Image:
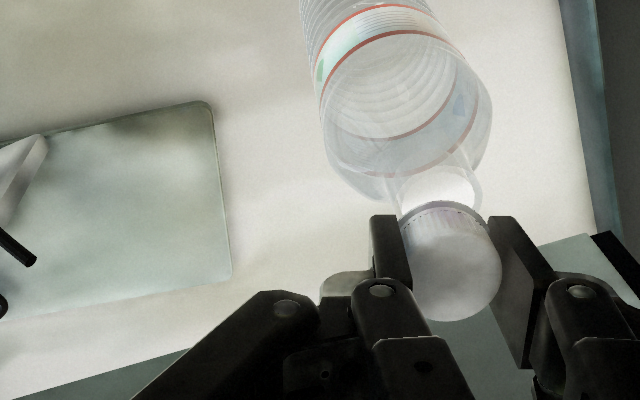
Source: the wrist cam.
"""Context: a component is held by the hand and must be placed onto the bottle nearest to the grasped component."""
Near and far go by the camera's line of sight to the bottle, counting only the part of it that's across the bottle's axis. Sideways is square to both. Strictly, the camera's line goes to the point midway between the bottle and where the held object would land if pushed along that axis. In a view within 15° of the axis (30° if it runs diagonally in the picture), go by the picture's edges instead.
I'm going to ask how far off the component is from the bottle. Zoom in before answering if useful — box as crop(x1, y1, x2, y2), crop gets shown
crop(330, 130, 570, 370)
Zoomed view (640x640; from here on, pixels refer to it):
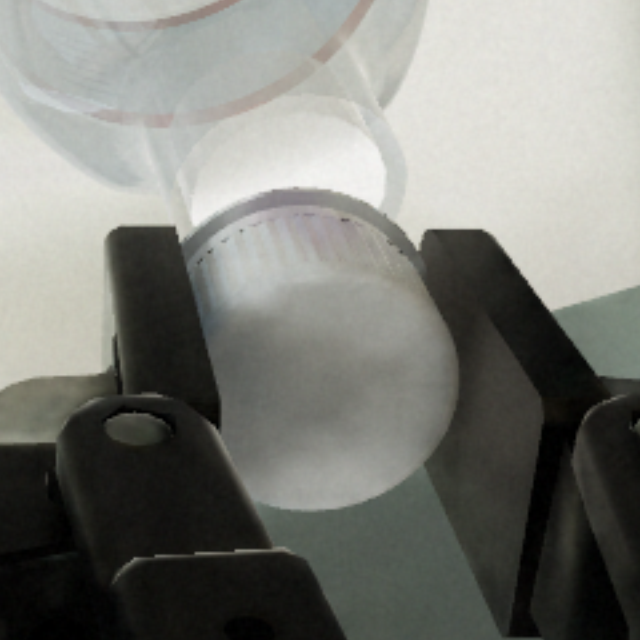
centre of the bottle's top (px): (288, 196)
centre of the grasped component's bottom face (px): (290, 313)
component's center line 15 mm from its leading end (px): (317, 388)
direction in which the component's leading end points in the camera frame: [0.00, -0.38, 0.92]
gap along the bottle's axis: 25.2 mm
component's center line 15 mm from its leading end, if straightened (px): (330, 417)
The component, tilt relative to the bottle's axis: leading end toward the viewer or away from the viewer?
away
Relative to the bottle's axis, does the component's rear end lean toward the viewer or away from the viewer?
toward
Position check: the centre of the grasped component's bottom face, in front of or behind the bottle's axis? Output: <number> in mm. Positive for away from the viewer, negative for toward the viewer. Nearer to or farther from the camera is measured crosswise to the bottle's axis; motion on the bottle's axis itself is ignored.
-6.3
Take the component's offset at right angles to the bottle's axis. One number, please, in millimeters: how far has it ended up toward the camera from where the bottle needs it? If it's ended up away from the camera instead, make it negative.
+6.3 mm
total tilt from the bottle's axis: 14 degrees
